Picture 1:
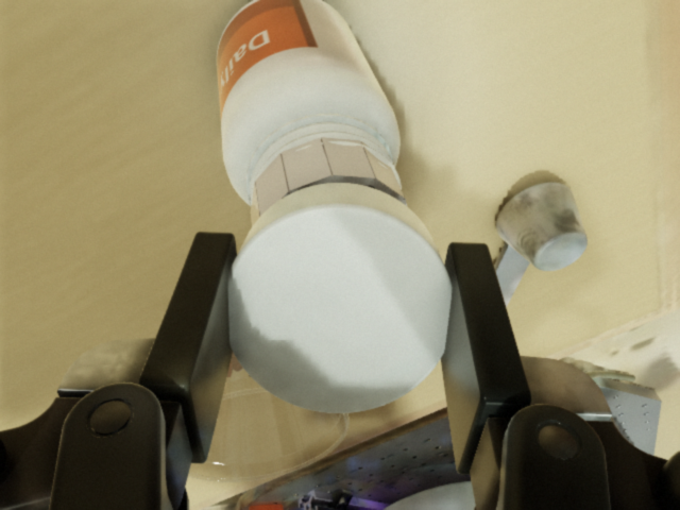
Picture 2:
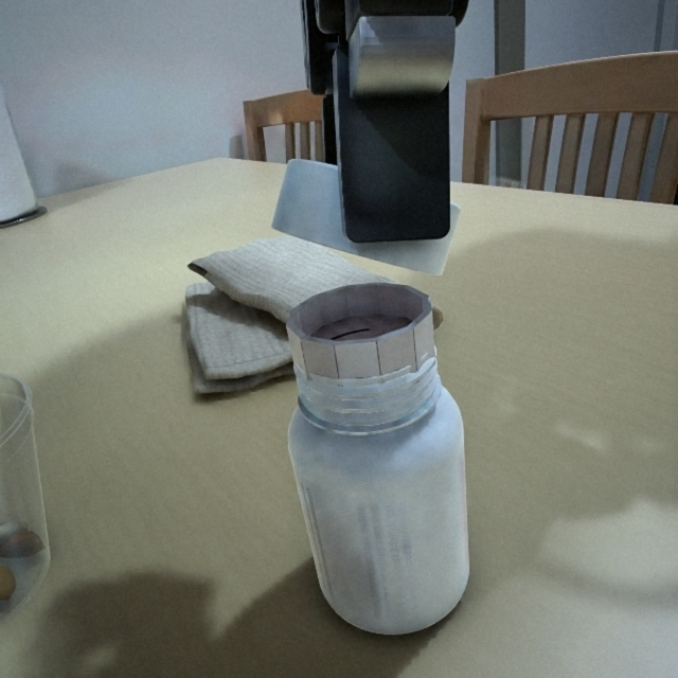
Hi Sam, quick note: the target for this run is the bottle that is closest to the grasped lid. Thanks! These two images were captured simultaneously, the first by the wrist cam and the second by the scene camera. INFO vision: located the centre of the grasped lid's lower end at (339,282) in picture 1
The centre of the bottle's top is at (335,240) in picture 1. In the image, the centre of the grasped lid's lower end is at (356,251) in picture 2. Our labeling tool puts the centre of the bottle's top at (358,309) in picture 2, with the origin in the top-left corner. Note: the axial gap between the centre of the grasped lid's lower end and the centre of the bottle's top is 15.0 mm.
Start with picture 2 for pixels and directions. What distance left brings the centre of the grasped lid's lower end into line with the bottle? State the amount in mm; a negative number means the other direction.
1.5
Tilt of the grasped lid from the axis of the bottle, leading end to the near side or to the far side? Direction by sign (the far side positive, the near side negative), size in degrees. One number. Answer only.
-15
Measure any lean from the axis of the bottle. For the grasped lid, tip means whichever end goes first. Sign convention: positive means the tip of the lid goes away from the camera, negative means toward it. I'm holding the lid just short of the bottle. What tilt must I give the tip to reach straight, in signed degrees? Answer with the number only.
15
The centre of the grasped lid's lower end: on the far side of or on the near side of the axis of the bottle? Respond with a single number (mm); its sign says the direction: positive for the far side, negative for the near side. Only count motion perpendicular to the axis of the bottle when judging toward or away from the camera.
2.3
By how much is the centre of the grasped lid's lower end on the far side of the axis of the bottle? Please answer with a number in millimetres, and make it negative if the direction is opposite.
2.3
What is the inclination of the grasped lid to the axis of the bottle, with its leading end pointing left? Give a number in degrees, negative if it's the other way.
23
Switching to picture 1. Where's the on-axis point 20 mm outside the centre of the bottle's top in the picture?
(352,303)
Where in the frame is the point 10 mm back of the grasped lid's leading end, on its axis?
(338,302)
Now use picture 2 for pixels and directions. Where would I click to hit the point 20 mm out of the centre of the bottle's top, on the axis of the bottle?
(348,235)
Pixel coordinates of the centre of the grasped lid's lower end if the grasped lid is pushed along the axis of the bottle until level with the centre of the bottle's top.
(363,305)
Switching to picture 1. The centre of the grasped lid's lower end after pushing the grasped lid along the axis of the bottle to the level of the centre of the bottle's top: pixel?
(326,235)
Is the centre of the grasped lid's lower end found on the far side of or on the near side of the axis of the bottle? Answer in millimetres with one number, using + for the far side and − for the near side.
-2.1
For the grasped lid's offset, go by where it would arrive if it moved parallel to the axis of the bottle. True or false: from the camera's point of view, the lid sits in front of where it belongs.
True
